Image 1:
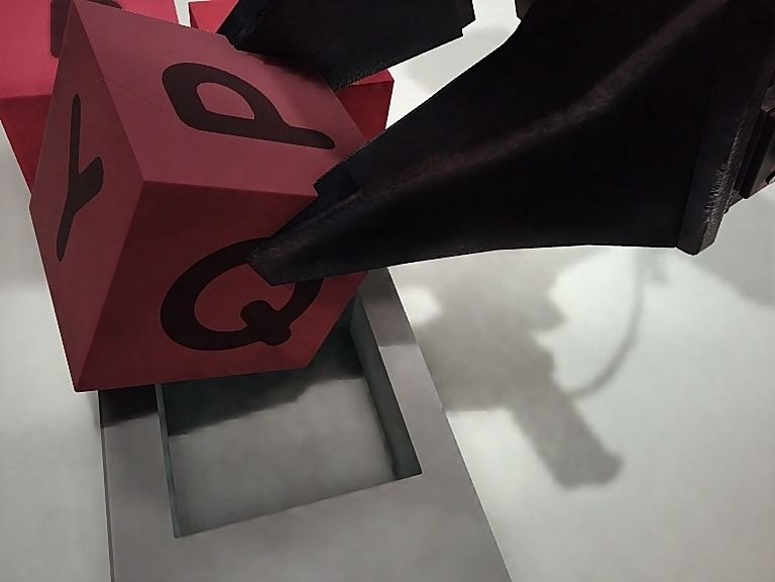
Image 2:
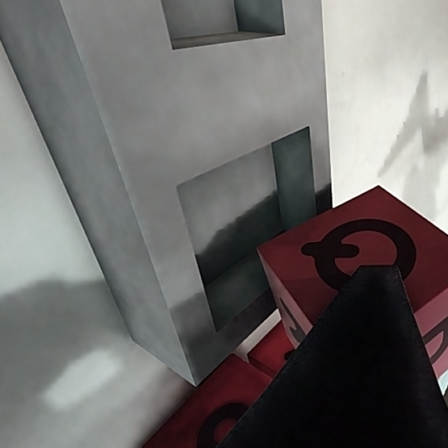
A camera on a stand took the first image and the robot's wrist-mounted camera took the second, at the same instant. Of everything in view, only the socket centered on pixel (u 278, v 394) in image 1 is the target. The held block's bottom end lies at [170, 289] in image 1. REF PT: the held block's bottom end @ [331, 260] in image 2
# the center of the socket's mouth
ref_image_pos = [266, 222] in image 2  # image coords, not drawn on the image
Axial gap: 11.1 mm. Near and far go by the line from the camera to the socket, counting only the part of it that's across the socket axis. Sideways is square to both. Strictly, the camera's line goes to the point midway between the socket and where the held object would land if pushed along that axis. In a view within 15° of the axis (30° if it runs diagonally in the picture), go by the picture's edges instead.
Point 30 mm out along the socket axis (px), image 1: [280, 317]
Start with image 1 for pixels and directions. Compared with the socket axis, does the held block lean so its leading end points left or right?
Left
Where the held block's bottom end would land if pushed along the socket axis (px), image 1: [176, 318]
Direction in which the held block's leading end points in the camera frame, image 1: [-0.47, 0.68, 0.57]
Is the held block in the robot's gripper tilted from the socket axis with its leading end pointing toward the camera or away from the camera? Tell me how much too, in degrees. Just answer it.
Toward, 6.7°
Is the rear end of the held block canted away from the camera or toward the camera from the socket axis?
Away
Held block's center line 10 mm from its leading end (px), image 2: [346, 276]
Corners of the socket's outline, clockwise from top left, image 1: [147, 321], [356, 286], [423, 473], [174, 539]
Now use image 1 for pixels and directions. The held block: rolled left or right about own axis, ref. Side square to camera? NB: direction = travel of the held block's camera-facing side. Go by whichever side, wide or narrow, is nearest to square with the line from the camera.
Right
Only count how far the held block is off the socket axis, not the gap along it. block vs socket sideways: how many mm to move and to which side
20.8 mm, right
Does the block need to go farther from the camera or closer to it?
Closer to the camera, by 23.5 mm.
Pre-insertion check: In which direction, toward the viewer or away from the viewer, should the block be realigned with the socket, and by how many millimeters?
Toward the viewer, 23.5 mm
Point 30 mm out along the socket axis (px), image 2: [342, 251]
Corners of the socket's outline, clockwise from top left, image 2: [175, 185], [309, 125], [319, 243], [216, 333]
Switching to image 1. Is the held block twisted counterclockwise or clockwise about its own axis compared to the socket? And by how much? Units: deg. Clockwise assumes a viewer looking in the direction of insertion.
Counterclockwise, 8.7°
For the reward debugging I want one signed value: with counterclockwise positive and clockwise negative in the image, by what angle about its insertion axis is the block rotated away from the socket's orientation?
8.7°
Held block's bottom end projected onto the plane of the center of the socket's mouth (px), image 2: [308, 251]
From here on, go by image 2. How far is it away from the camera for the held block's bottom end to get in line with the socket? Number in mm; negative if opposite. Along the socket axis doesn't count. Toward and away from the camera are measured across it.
-31.2
